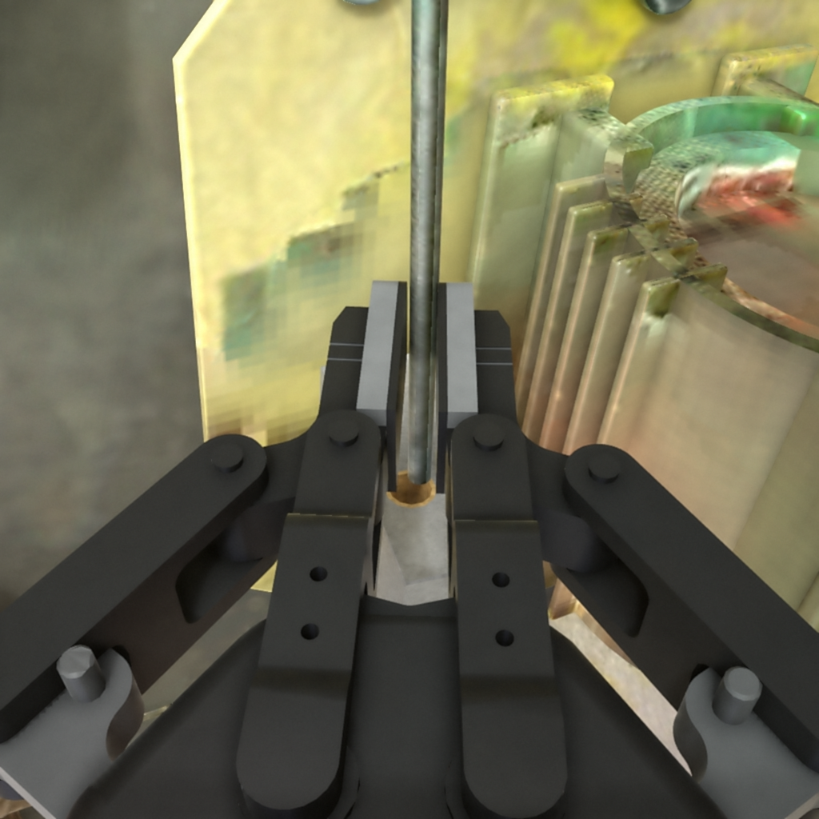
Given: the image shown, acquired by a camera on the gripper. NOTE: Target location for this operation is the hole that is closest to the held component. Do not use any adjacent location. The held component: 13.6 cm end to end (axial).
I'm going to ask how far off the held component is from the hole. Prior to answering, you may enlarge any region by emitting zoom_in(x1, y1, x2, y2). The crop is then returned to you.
zoom_in(310, 380, 500, 570)
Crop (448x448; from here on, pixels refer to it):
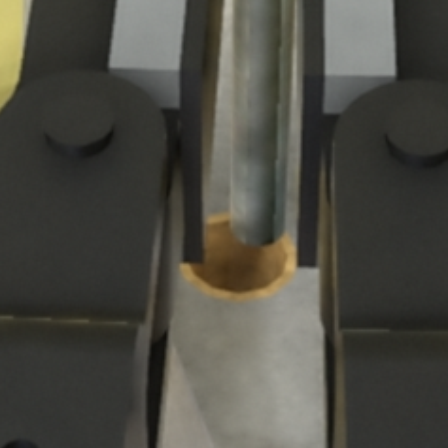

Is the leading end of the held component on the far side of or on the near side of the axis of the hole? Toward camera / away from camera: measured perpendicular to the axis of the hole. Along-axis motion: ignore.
Far side

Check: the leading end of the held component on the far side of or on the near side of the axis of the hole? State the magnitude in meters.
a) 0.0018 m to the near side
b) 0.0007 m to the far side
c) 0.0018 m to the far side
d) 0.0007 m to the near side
c

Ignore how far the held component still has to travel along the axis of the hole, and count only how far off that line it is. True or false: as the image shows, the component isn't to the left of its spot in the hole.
True

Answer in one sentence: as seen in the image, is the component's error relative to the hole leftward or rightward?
Its error is rightward.

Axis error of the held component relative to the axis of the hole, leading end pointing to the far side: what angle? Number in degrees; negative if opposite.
6

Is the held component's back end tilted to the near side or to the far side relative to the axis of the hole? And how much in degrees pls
6 degrees to the near side

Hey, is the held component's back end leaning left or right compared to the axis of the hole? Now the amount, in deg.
4 degrees left

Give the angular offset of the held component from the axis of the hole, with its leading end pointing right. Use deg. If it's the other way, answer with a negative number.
4
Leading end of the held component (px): [258, 225]
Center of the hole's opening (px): [236, 255]
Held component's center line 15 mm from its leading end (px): [260, 128]
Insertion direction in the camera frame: [-0.08, 0.74, 0.67]
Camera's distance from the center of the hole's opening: 23.6 cm
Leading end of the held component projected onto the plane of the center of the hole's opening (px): [255, 245]
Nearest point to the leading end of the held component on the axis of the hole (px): [239, 235]
